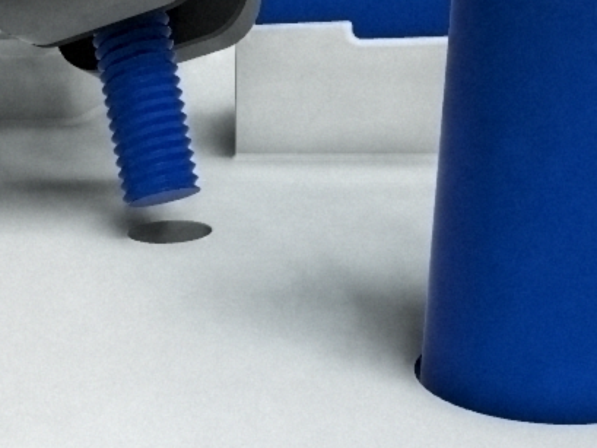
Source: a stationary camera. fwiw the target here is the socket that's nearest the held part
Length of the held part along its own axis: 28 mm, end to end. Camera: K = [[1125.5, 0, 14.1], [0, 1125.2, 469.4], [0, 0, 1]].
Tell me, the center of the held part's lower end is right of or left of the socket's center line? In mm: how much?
Left, 0.7 mm
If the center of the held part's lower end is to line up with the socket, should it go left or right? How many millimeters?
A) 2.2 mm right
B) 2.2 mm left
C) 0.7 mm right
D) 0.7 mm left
C
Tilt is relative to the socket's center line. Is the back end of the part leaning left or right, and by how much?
Left, 9.0°
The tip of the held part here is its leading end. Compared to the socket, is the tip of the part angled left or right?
Right.
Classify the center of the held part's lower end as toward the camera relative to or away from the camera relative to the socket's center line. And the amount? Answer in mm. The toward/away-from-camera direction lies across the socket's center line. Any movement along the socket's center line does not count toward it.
Toward, 2.2 mm
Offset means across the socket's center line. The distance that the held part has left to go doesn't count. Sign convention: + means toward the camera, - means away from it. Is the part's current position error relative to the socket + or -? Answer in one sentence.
The error is +.
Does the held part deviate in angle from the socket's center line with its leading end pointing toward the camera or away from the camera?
Toward
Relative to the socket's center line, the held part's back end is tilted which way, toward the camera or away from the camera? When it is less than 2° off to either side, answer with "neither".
Away
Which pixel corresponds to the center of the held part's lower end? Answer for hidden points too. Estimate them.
(162, 198)
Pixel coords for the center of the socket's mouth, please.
(169, 230)
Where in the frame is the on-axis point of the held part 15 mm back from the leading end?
(135, 56)
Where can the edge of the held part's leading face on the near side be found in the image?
(159, 192)
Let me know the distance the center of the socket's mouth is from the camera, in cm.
12.6 cm
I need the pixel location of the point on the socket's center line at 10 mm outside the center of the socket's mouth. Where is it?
(167, 136)
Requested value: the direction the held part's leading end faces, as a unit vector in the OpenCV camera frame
[0.19, 0.98, 0.05]
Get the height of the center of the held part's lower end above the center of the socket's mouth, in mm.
4.1 mm
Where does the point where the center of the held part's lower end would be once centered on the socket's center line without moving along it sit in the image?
(168, 192)
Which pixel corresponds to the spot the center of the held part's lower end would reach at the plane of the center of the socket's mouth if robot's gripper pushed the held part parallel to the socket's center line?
(163, 236)
